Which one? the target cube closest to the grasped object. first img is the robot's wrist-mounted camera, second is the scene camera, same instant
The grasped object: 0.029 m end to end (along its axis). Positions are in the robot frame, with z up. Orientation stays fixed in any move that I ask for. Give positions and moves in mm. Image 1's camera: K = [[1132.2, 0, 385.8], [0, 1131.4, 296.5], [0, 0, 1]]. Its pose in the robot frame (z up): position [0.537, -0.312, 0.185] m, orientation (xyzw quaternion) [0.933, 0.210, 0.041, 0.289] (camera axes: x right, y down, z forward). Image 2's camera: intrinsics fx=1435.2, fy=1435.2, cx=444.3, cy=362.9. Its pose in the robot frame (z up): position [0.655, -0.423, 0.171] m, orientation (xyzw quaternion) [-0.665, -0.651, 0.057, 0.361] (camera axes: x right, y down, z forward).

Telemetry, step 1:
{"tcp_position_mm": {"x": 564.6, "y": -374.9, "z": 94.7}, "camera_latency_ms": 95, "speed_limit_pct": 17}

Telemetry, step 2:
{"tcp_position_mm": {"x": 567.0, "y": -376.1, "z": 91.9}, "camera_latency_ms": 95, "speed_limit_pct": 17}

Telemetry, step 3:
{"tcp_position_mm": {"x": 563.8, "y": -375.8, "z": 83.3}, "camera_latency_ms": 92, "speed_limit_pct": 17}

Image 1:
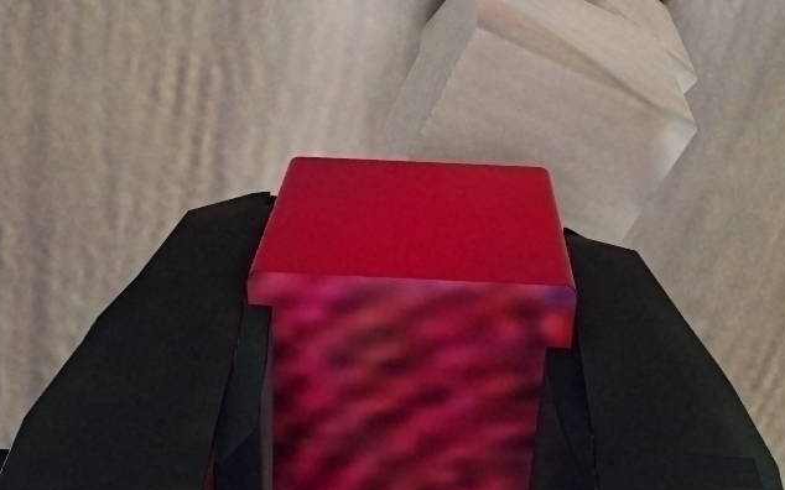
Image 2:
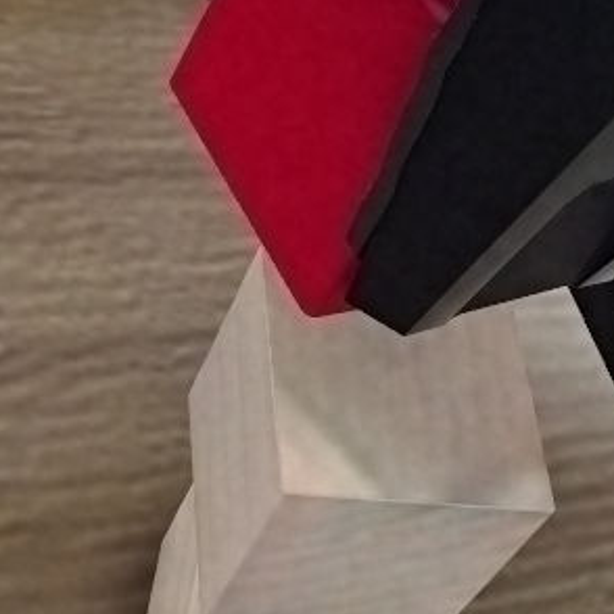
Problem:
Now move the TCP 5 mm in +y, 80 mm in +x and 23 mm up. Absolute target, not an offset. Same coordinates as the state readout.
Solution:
{"x": 643.8, "y": -370.8, "z": 106.3}

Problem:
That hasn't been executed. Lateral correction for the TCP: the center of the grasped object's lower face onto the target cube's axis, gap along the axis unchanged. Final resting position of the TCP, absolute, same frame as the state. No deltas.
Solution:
{"x": 574.3, "y": -365.5, "z": 83.3}
